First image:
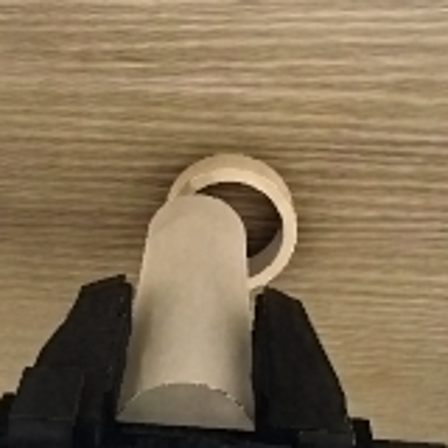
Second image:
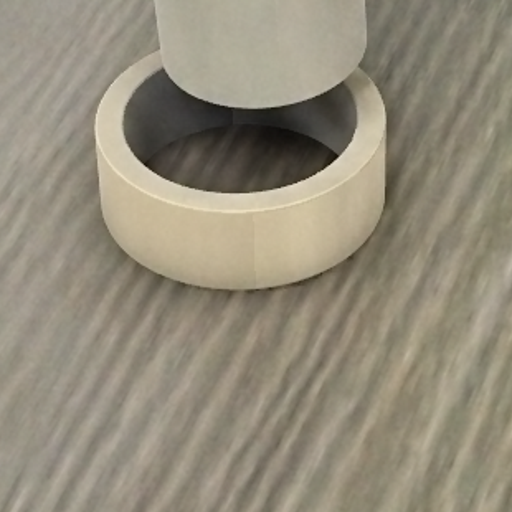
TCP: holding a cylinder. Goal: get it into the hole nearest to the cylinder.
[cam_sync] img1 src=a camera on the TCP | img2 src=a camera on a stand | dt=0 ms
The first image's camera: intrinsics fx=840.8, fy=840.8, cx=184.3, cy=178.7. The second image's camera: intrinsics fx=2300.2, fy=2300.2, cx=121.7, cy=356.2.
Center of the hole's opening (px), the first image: (229, 232)
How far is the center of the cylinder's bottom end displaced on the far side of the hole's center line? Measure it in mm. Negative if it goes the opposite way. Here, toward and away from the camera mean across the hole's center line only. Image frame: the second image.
9
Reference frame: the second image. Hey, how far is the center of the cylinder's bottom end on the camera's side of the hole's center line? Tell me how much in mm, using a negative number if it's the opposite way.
-9
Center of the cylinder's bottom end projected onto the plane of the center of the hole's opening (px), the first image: (197, 231)
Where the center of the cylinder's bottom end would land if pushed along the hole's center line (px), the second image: (264, 77)
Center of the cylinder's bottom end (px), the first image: (196, 238)
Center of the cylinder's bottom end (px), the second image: (263, 46)
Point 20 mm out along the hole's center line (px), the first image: (229, 260)
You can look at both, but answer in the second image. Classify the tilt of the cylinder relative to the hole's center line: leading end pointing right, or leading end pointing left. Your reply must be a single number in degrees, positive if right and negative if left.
3
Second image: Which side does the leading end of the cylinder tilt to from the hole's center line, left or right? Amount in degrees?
Right, 3°
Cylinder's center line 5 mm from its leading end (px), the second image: (261, 17)
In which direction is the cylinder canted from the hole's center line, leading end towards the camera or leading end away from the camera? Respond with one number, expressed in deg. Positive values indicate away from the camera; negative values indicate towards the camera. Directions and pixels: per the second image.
-1
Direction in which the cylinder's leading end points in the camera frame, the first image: [0.04, -0.38, 0.92]
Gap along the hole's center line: 5 mm
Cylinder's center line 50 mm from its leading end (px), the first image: (190, 331)
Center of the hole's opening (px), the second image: (239, 116)
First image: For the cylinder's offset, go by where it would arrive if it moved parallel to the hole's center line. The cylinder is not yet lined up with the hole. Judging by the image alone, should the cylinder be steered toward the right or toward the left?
Toward the right
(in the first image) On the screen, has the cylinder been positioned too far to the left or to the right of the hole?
It has been positioned too far to the left.
